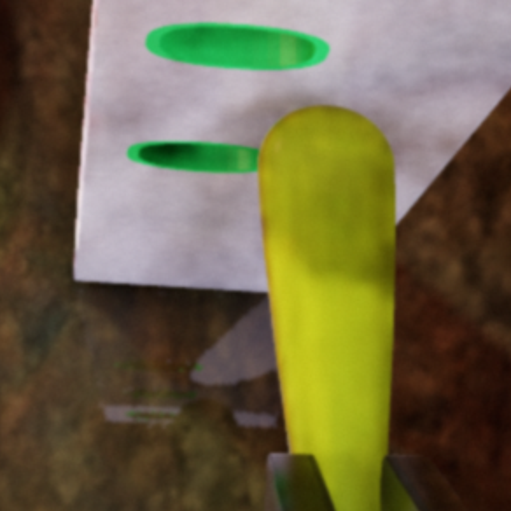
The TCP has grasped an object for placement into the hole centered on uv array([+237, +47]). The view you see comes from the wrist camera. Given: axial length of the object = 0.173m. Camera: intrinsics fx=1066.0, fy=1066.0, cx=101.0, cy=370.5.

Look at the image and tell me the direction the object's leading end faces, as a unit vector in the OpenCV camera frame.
[-0.01, -0.99, 0.14]

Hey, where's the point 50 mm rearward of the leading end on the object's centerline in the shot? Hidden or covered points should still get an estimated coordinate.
[333, 399]

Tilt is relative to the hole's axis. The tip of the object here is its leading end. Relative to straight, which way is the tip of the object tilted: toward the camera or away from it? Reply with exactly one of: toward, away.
toward

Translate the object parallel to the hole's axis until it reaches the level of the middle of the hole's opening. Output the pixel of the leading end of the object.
[322, 85]

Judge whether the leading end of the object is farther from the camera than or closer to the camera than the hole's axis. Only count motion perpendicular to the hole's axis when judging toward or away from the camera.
farther

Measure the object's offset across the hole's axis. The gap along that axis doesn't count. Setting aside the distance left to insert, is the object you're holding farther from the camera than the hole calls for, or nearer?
Farther

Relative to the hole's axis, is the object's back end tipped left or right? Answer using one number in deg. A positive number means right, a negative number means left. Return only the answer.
2

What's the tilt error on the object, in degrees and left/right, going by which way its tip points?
2° left

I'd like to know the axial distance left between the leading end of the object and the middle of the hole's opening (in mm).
4.0 mm
